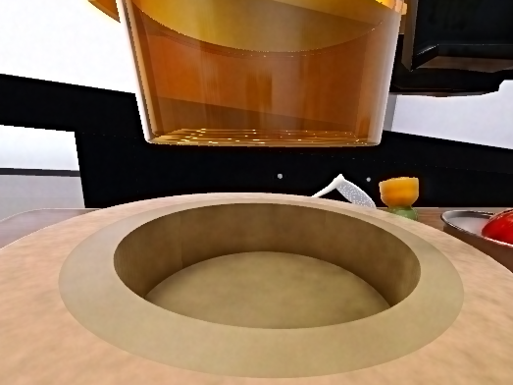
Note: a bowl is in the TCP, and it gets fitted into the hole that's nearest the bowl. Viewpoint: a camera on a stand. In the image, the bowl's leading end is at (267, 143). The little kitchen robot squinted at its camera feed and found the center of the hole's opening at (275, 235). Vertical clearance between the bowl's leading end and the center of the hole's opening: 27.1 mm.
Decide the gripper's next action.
Swing the bowl's rear end 4° right, pivoting on its bottom. Move the bowl 4.0 mm right and 22.7 mm to the near side. Then guide it straight in.

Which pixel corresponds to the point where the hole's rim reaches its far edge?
(274, 203)

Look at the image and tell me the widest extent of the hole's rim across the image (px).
306 px

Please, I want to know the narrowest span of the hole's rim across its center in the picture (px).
124 px

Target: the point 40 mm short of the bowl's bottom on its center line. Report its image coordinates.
(266, 14)

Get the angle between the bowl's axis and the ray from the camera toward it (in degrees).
89°

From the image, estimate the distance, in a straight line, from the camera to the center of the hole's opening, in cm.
8.2 cm

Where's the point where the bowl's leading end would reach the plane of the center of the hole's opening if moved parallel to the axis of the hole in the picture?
(264, 214)

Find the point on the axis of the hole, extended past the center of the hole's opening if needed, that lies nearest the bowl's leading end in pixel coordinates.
(280, 145)
